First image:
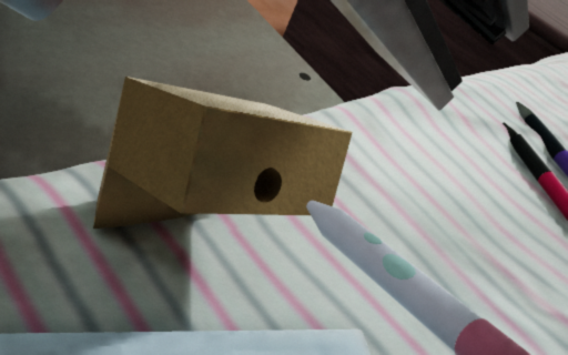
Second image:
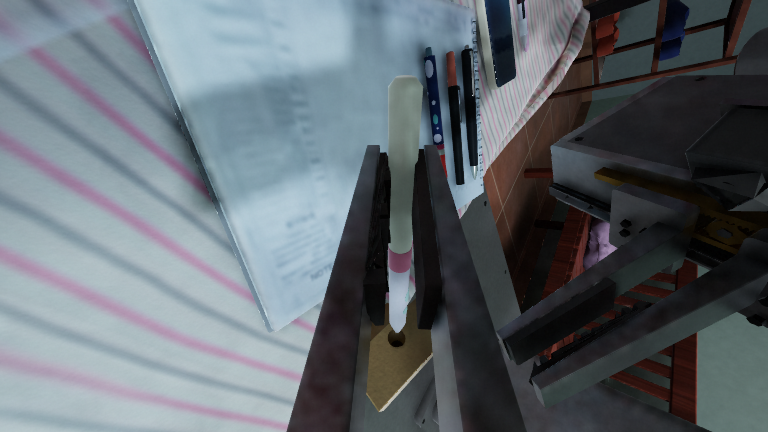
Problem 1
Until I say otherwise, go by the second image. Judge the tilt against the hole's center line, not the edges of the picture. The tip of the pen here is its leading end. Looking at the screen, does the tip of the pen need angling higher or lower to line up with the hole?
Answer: Higher
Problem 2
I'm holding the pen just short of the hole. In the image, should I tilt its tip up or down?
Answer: Up
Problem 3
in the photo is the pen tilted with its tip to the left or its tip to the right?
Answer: left
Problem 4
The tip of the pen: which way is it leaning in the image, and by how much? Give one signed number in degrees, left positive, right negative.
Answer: 2°
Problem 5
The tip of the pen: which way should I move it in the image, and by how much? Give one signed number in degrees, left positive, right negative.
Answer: -2°
